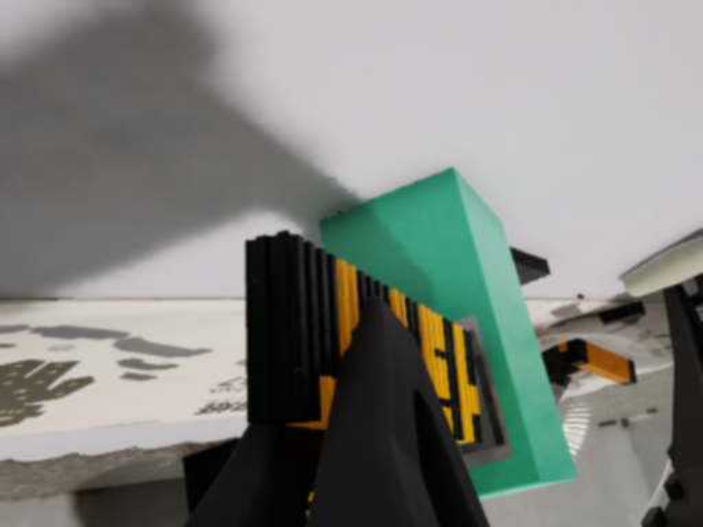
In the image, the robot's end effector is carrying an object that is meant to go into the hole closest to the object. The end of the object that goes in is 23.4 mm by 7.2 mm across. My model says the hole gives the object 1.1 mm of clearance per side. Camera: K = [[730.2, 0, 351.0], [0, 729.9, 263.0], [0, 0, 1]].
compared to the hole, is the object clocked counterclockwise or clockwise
clockwise
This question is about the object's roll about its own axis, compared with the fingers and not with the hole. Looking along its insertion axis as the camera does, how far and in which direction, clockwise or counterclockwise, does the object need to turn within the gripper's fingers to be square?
It needs to turn 7.8° counterclockwise in the fingers.
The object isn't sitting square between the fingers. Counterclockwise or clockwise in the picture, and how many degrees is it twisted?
Clockwise, 7.8°
